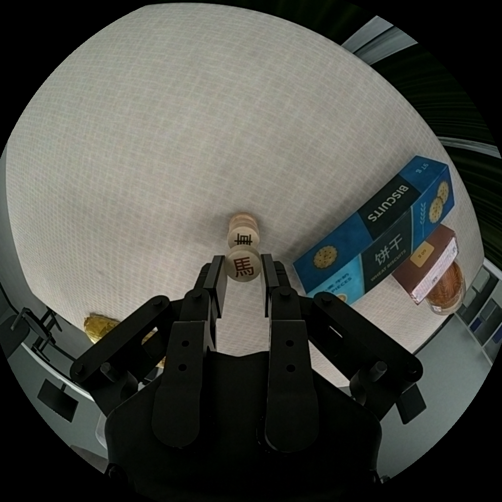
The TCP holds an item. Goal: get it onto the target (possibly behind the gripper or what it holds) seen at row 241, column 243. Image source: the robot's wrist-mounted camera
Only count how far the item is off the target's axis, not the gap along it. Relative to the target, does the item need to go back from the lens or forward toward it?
Forward toward the lens, 5.8 mm.
